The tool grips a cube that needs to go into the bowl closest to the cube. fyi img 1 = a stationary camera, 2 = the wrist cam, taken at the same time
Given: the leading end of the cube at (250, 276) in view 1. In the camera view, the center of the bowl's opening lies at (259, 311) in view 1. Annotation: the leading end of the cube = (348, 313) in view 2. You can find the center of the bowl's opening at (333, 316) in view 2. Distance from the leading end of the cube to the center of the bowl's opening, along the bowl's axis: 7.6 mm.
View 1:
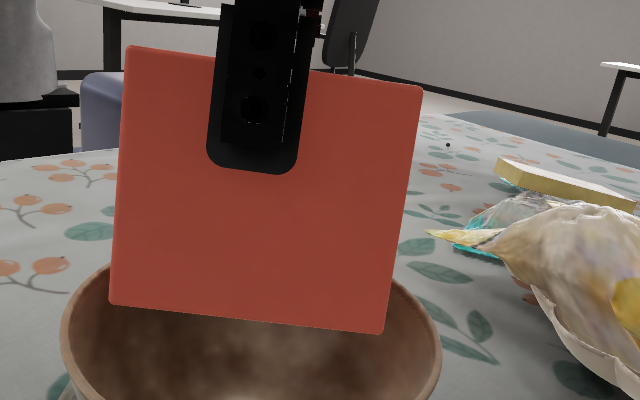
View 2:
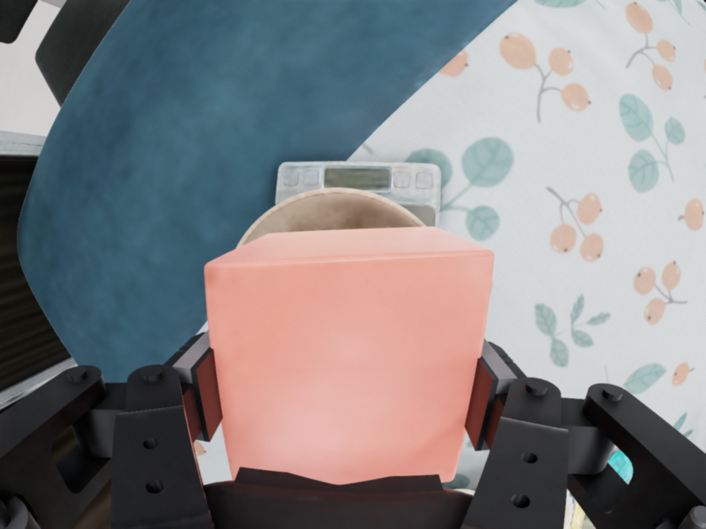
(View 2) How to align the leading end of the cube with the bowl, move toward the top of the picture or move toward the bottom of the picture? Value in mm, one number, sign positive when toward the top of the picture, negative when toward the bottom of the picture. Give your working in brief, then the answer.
Leading end at (348, 313), bowl at (333, 316)
Gap along the axis ≈ 7.6 mm
Pushed straight in, it lands at (351, 308)
Its miss has a component of 9.2 px toward the top of the picture
Scale that way ≈ 2.06 px/mm
Offset = 9.2 / 2.06 = 4.5 mm
Answer: -4.5
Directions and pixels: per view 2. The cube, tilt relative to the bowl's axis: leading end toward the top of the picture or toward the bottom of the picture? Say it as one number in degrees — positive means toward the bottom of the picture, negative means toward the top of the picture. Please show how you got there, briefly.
Leading end at (348, 313)
50 mm back along its center line: (345, 367)
If it were straight, that would be at (317, 364)
The difference has a component of 1.5 px toward the bottom of the picture
At about 2.89 px/mm, that's 1.5 / 2.89 = 0.5 mm
Its tail end leans asin(0.5 / 50) = 1° that way, so its leading end points toward the top of the picture
Answer: -1
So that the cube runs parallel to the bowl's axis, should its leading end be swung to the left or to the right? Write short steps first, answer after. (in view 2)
Leading end at (348, 313)
50 mm back along its center line: (345, 367)
If it were straight, that would be at (317, 364)
The difference has a component of 27.4 px to the right
At about 3.21 px/mm, that's 27.4 / 3.21 = 8.5 mm
Its tail end leans asin(8.5 / 50) = 10° that way, so its leading end points to the left
Answer: right
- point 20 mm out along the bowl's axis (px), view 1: (266, 256)
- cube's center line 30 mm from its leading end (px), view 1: (260, 188)
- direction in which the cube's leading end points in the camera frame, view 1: [-0.14, 0.97, 0.18]
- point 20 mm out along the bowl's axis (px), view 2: (322, 332)
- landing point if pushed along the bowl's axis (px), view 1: (248, 296)
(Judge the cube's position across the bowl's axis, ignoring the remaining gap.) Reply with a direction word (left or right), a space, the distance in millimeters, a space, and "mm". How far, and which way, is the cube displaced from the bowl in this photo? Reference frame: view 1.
left 4.4 mm
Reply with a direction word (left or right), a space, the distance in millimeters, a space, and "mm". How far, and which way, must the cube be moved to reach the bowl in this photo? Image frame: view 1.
right 4.4 mm
